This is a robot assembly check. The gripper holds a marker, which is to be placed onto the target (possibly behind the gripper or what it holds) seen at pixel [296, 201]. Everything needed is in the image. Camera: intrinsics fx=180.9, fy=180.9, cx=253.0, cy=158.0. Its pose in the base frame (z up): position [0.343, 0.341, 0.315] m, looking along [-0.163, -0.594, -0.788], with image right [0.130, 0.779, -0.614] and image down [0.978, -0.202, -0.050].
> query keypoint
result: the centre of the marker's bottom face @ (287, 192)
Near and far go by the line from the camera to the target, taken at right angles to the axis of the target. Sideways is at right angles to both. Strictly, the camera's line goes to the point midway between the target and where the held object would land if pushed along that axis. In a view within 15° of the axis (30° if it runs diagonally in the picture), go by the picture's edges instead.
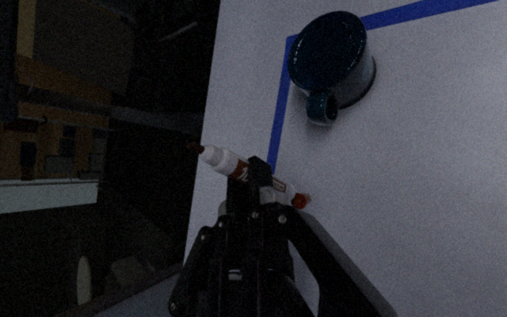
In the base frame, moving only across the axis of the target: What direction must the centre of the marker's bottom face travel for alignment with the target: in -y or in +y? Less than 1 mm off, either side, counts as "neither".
-y

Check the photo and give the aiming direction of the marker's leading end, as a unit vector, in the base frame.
[0.34, 0.02, -0.94]

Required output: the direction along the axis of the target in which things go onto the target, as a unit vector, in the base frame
[0.00, 0.00, -1.00]

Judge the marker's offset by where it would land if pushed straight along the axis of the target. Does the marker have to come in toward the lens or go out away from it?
out

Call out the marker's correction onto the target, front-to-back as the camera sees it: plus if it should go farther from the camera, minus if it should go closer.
+8.0 mm

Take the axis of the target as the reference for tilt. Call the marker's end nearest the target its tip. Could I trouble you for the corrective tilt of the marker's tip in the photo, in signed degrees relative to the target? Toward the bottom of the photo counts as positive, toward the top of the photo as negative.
-20°

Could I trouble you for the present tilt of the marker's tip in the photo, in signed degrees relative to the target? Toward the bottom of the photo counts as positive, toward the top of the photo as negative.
+20°

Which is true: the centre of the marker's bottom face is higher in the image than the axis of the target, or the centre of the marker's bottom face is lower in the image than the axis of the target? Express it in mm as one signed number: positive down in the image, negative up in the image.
-11.5

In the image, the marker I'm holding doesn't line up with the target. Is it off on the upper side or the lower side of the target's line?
upper

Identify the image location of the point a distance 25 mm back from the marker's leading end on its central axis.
(273, 185)

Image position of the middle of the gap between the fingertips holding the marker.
(249, 165)

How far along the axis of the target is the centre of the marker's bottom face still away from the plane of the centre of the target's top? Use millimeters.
Unclear at this size: roughly 17 to 40 mm. A closer look would settle it.

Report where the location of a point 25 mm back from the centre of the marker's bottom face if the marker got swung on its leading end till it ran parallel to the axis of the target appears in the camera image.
(274, 195)

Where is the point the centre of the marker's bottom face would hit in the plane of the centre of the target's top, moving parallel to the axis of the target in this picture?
(299, 190)
